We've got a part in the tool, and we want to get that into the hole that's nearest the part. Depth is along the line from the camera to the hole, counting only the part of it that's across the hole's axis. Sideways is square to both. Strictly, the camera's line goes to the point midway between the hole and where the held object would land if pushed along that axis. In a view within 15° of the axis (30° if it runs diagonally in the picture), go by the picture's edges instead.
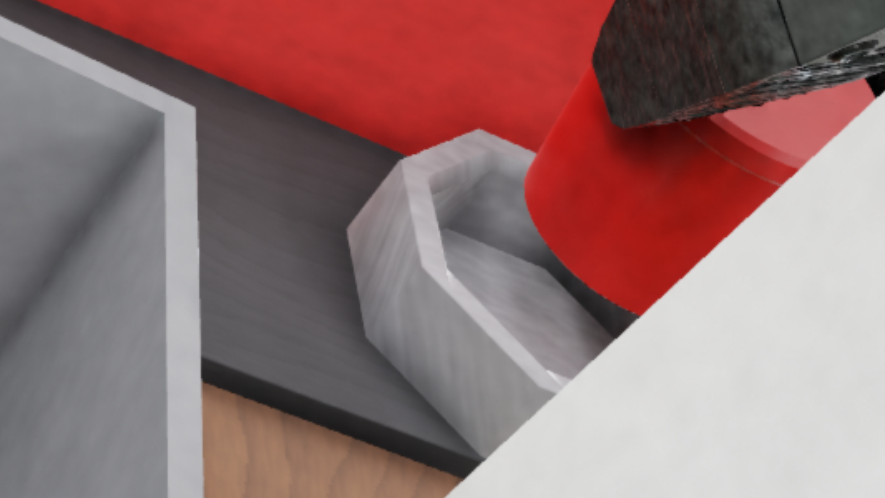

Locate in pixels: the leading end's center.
(623, 237)
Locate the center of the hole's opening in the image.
(573, 278)
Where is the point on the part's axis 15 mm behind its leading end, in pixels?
(683, 161)
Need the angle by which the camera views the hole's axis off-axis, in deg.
62
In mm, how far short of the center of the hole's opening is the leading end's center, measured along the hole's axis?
10.3 mm
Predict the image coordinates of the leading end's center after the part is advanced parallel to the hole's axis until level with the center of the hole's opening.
(581, 289)
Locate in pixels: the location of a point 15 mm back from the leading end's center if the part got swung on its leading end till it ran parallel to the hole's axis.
(687, 161)
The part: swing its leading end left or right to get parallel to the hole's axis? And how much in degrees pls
1° left
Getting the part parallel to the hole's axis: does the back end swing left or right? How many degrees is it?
1° right
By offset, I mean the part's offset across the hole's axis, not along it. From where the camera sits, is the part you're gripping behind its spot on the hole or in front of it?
In front
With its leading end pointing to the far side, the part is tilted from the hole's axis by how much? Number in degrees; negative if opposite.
3
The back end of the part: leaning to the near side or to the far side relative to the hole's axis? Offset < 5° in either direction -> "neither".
neither
